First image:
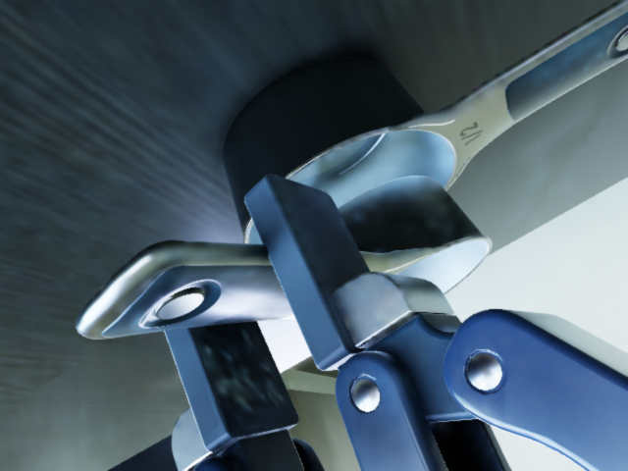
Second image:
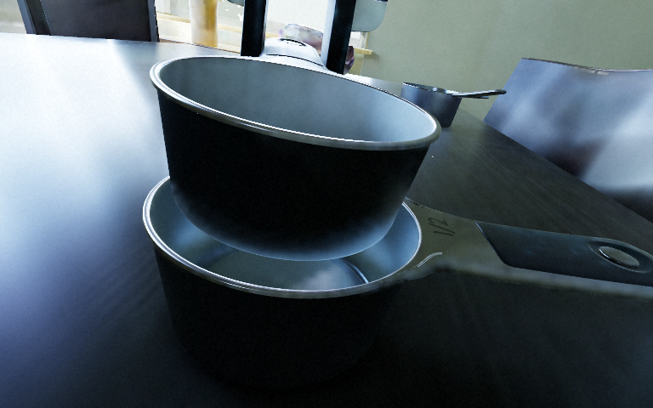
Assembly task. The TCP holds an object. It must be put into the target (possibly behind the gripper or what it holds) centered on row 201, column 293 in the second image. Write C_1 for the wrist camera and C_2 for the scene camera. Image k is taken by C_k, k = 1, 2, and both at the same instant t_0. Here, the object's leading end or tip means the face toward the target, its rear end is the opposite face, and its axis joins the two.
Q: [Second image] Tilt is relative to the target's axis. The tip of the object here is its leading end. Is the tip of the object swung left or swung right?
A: It's swung left.
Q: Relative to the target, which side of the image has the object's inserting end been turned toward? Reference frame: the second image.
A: Left
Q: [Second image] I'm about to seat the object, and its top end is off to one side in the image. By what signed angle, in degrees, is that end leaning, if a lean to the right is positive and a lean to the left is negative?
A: 2°
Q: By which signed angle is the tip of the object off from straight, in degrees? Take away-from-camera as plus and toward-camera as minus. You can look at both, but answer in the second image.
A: +5°
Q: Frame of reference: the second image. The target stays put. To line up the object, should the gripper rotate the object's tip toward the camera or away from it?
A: Rotate the tip 5° toward the camera.
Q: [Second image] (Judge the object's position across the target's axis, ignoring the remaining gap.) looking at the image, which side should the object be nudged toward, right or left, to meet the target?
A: right
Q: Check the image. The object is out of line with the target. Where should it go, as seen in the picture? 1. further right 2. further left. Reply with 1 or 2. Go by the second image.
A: 1
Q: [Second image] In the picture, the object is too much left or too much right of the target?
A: Too much left
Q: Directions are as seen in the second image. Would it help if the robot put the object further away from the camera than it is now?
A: Yes
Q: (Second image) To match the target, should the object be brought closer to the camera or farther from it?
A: Farther
